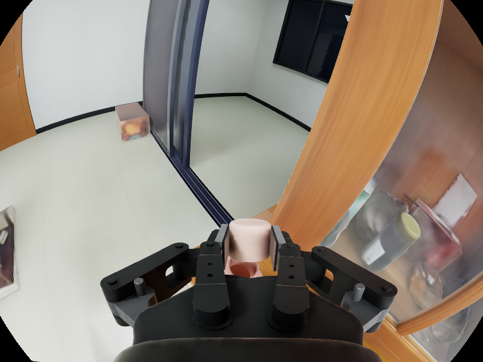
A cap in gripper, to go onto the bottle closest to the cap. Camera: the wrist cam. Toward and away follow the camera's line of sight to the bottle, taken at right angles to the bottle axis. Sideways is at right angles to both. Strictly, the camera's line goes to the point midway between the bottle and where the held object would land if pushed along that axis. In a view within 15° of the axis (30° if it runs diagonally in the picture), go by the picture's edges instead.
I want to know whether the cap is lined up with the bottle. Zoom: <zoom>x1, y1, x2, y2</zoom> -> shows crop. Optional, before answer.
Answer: <zoom>210, 210, 310, 310</zoom>
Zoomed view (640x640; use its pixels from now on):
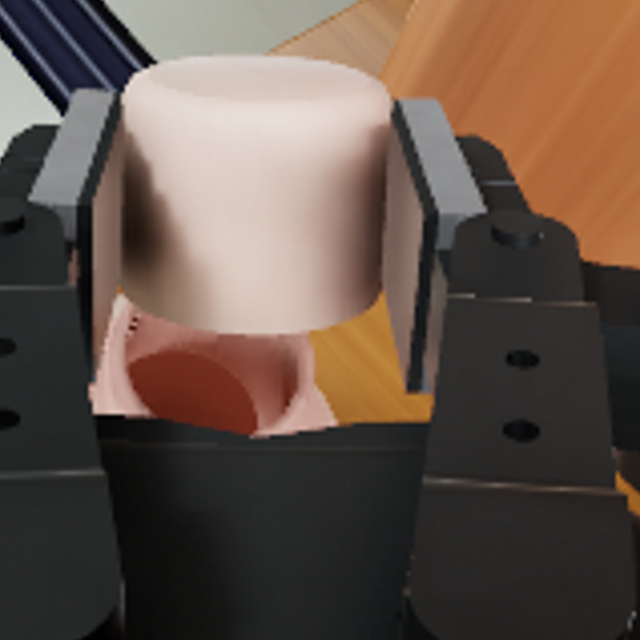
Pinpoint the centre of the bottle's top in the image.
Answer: [214, 357]
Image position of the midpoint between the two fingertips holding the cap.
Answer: [254, 184]
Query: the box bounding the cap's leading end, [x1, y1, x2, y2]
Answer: [119, 240, 380, 334]
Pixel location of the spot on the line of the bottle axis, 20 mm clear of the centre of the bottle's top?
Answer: [246, 296]
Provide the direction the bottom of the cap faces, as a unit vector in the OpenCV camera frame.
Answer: [-0.03, 1.00, -0.01]
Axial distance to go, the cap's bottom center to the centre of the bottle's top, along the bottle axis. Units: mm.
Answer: 21.2 mm
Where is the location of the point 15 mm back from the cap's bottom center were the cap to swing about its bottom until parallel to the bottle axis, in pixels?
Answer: [278, 226]
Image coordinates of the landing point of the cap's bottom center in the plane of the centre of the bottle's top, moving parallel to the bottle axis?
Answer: [216, 348]
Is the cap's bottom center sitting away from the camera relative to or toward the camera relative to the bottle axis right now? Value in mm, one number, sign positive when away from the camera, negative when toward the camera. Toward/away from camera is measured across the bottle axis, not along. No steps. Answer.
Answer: +1.5
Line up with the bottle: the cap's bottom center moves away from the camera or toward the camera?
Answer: Toward
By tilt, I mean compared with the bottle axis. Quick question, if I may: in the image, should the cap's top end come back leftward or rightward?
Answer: It should come back 23° rightward.
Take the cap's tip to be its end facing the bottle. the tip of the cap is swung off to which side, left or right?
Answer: right
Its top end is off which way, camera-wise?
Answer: Away from the camera.
